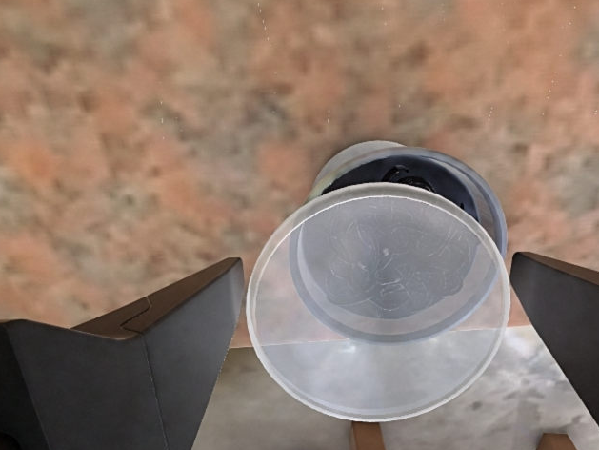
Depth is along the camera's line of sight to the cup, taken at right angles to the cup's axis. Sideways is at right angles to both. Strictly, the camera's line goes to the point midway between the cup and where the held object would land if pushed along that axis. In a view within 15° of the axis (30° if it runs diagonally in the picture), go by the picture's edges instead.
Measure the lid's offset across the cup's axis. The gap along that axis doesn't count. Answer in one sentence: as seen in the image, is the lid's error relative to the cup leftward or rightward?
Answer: Its error is leftward.

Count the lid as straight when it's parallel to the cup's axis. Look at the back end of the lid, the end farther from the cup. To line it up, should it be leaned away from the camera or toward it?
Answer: Away

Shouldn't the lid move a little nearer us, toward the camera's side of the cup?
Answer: Yes

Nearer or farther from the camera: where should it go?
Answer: nearer
